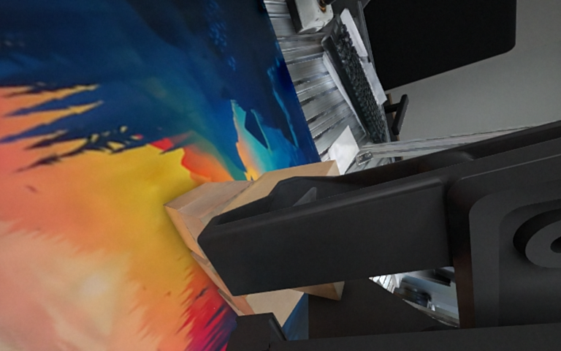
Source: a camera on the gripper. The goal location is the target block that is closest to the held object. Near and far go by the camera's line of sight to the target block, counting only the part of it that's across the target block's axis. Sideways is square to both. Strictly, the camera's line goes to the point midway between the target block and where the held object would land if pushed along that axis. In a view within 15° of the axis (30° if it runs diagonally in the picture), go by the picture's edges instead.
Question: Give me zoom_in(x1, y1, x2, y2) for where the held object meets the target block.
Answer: zoom_in(120, 120, 330, 330)
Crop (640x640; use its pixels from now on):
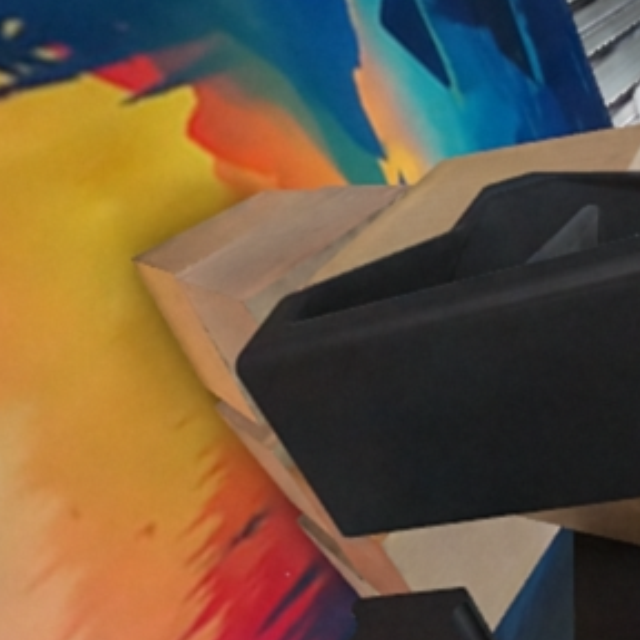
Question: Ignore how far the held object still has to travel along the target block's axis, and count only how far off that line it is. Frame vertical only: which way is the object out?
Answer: Toward the top
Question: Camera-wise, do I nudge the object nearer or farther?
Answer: farther
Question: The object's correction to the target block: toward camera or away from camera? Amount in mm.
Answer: Away from camera, 5 mm.
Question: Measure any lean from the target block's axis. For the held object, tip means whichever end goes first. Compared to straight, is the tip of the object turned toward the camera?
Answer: Yes
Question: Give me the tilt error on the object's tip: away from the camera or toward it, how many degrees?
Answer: Toward the camera, 10°
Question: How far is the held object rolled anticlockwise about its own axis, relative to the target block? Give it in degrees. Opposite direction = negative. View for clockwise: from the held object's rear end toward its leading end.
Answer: 1
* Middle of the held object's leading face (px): [429, 312]
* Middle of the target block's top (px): [387, 328]
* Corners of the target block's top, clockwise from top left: [242, 302], [416, 182], [492, 346], [354, 489]
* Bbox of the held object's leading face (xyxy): [296, 158, 516, 493]
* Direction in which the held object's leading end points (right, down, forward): [-0.82, 0.13, 0.56]
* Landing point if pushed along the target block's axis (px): [380, 300]
